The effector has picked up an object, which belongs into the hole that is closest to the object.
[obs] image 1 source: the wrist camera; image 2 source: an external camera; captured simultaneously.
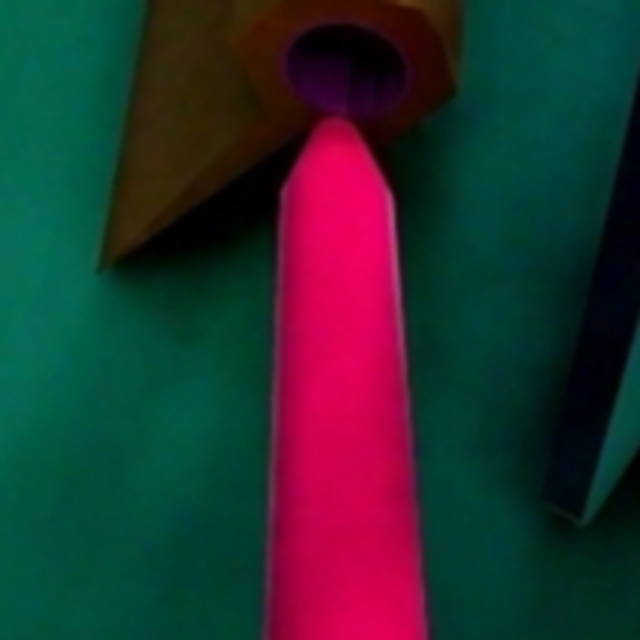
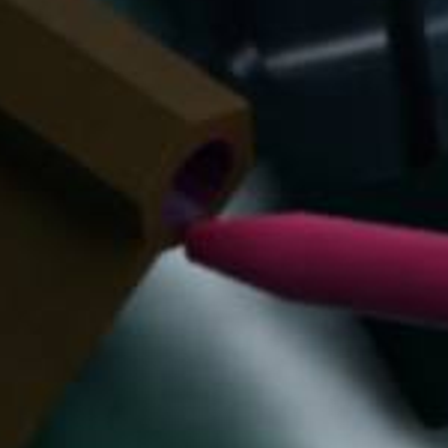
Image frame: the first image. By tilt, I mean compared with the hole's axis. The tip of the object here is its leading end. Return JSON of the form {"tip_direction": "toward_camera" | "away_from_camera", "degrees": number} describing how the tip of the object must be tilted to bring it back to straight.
{"tip_direction": "toward_camera", "degrees": 24}

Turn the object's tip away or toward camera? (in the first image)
toward

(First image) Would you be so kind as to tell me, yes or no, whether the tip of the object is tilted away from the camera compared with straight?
Yes

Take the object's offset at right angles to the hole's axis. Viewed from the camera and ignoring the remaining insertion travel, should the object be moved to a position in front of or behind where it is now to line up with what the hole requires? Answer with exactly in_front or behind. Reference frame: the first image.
in_front

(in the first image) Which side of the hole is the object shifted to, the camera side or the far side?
The far side, 6 mm.

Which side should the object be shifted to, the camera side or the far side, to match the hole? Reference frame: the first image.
The camera side, 6 mm.

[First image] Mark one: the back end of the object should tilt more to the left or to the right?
left

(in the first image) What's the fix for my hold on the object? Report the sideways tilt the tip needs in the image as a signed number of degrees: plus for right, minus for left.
3°
